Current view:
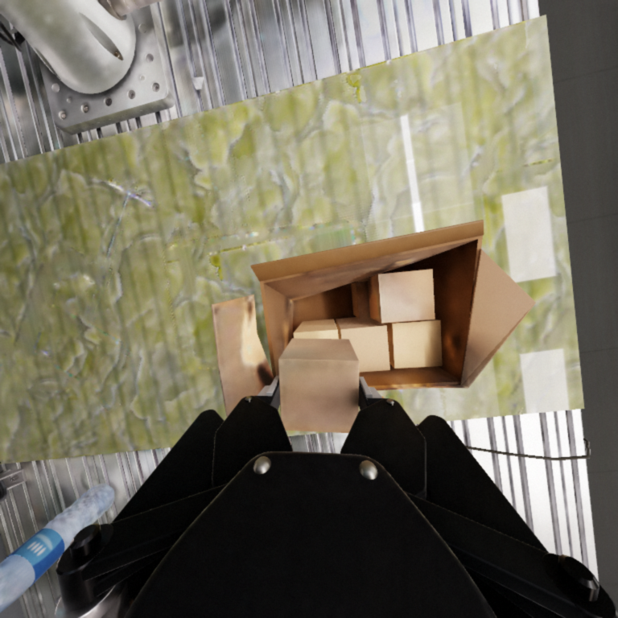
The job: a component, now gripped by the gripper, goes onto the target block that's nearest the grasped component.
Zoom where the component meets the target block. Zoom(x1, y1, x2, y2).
zoom(260, 300, 400, 440)
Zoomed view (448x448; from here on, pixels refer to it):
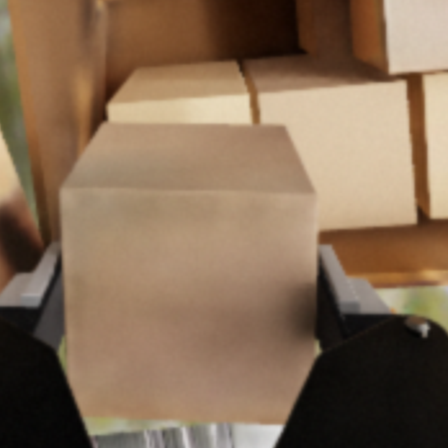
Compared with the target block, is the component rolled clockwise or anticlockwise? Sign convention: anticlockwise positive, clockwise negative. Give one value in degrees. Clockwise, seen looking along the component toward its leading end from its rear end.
-4
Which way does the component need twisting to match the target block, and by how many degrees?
Counterclockwise, 4°
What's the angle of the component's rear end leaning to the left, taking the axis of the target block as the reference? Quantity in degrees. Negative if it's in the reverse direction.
-1
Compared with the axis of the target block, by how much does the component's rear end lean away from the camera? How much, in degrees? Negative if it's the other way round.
4
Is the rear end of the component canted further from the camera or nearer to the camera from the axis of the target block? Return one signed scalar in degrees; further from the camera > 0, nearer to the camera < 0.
4
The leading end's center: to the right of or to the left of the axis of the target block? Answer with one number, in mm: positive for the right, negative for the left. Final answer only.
5
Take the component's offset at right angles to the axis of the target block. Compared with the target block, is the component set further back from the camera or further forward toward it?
Further forward
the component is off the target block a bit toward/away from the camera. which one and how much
toward, 2 mm
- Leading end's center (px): [194, 208]
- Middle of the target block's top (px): [182, 170]
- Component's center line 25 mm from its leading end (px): [194, 246]
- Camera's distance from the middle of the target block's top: 25.1 cm
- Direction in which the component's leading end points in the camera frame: [0.06, -0.14, 0.99]
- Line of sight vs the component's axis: 24°
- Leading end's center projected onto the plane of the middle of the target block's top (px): [196, 166]
